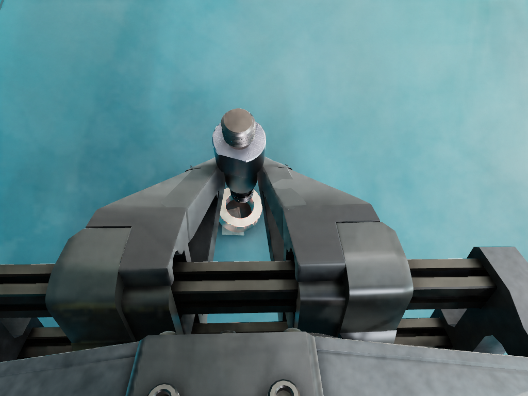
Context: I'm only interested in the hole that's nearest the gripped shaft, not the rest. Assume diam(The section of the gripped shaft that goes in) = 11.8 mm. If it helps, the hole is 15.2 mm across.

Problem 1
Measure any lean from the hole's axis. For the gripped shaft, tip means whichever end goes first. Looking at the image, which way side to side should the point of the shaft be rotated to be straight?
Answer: Left
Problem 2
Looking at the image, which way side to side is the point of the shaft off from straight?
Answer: Right
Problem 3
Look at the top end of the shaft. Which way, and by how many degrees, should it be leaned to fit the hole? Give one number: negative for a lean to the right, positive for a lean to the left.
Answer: -6°
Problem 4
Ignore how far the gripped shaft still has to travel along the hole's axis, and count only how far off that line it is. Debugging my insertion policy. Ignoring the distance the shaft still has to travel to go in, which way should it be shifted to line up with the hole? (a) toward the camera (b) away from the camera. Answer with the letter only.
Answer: a
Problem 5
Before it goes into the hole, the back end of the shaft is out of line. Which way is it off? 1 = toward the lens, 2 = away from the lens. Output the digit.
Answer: 1
